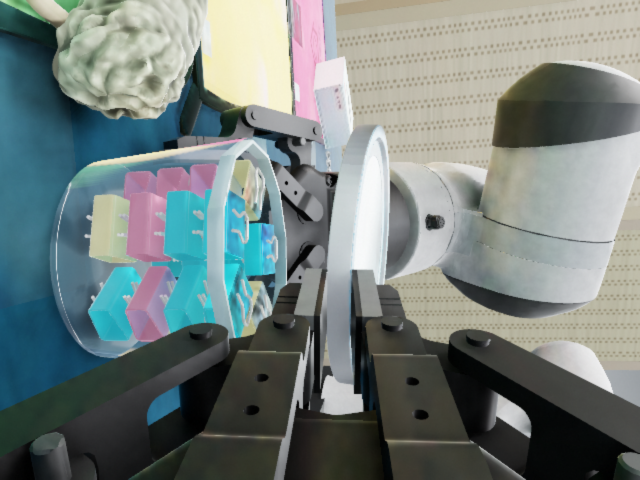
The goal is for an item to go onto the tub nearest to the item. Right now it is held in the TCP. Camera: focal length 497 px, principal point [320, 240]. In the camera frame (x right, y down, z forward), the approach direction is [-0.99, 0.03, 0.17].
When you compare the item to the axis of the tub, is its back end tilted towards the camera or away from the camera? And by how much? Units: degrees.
4° towards
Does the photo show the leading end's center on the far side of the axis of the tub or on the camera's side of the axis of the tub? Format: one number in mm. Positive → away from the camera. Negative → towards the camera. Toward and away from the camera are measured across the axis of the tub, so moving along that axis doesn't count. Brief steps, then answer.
Leading end at [354, 253], tub at [262, 254]
Gap along the axis ≈ 40.5 mm
Pushed straight on, it lands at [261, 255]
Its miss has a component of 0.9 px towards the camera
Scale that way ≈ 0.66 px/mm
Offset = 0.9 / 0.66 = 1.4 mm
So: -1.4
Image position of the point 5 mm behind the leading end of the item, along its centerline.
[366, 254]
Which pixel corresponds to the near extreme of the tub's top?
[221, 254]
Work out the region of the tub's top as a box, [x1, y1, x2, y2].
[222, 140, 287, 368]
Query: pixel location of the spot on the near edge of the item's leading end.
[327, 253]
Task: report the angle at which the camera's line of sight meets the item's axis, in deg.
81
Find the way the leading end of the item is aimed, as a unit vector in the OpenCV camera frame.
[-0.97, -0.07, 0.23]
